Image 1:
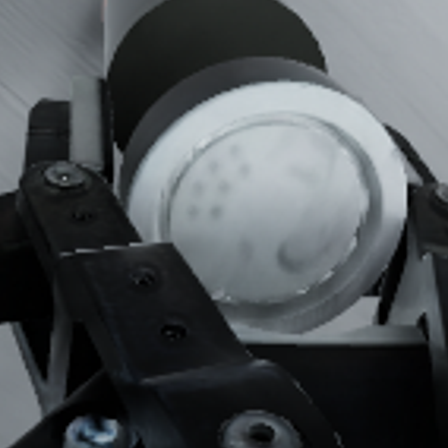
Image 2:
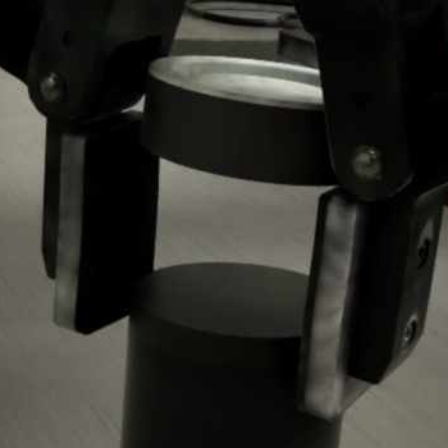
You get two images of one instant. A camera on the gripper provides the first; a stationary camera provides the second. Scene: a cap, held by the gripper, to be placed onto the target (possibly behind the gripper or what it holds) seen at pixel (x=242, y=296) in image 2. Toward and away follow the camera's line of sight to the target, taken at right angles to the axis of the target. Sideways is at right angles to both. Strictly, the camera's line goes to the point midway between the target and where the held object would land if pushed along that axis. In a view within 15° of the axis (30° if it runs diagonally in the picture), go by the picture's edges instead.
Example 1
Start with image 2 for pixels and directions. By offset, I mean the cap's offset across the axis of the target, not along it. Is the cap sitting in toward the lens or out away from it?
in

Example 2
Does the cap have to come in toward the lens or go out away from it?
out

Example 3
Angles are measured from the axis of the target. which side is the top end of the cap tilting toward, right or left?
right

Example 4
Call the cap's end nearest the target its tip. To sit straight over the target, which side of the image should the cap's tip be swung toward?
Right

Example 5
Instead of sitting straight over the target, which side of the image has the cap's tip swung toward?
Left
